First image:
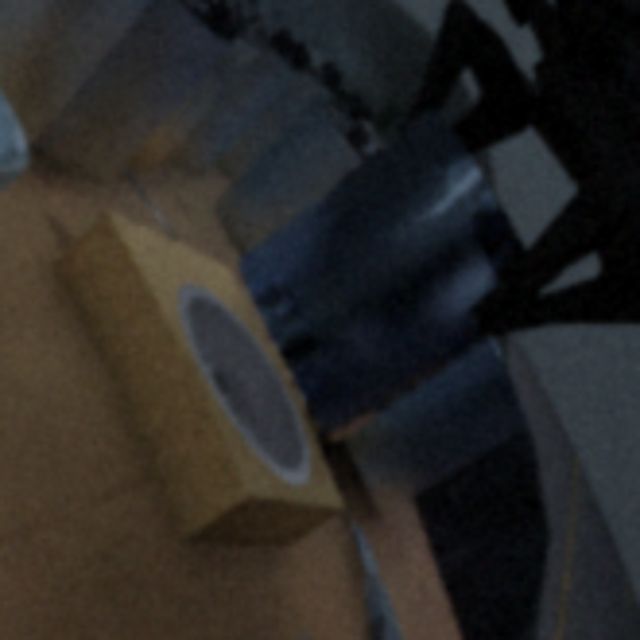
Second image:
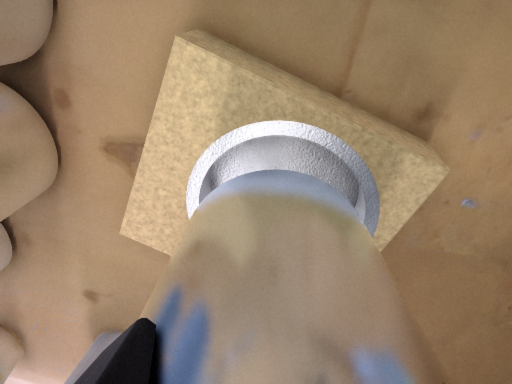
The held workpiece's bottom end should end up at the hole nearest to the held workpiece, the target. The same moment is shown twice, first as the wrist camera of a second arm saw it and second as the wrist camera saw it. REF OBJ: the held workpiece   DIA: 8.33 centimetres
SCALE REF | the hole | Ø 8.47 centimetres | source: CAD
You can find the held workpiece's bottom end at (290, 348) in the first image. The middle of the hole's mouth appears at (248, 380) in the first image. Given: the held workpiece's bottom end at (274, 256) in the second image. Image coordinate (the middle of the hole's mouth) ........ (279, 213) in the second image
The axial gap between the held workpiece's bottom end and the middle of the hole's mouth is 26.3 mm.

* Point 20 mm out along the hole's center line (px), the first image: (281, 353)
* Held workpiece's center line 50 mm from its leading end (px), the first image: (382, 283)
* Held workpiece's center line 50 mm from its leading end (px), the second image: (275, 342)
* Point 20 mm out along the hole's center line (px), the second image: (276, 237)
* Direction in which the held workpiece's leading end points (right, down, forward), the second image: [0.05, -0.37, 0.93]
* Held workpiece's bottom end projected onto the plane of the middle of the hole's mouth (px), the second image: (279, 223)
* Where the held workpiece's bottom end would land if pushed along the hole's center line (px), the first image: (245, 384)

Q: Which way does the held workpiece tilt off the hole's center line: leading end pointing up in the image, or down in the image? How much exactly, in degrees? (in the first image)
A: Up, 4°

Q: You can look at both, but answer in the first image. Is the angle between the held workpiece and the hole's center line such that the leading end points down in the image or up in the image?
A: Up

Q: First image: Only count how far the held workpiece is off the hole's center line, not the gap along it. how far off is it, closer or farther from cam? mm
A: closer, 6.0 mm

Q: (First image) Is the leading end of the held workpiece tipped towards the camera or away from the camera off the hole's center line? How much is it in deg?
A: Towards, 8°

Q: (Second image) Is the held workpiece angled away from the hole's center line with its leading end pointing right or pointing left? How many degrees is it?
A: Left, 4°

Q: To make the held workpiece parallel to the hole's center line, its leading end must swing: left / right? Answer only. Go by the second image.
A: Right
